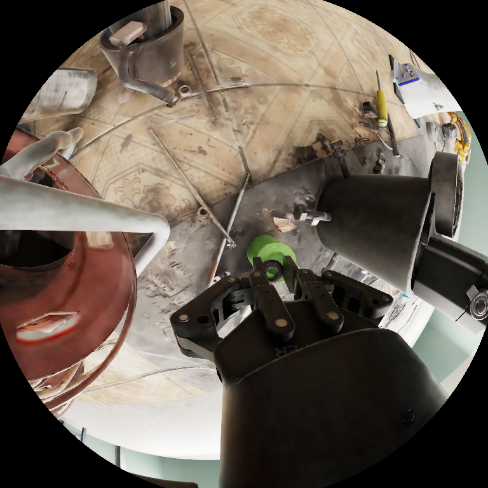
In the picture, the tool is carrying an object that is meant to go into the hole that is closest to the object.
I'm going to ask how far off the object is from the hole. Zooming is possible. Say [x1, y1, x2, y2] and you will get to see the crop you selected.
[210, 230, 310, 330]
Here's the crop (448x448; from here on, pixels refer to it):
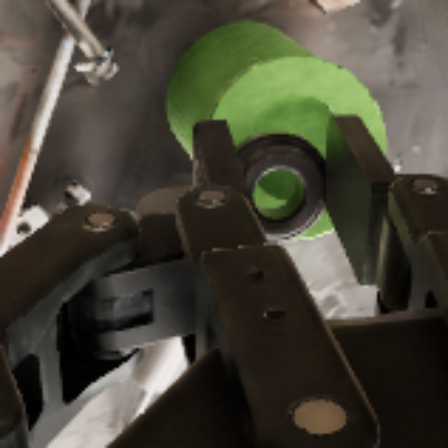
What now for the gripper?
Swing the object's back end 3° to the left and 4° toward the top of the picture, pivoting on its leading end. Move the object 8 mm to the right and 6 mm toward the top of the picture. Then push it straight in.
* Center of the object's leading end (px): (271, 184)
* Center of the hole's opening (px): (297, 149)
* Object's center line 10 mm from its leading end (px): (279, 194)
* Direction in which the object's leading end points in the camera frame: [-0.02, -0.07, 1.00]
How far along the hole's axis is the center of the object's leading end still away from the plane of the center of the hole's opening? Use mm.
Can't tell exactly when looking along the axis: probably 9 to 29 mm. A look from the side would help.
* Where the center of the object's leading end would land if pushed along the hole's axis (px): (264, 175)
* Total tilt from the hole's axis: 5°
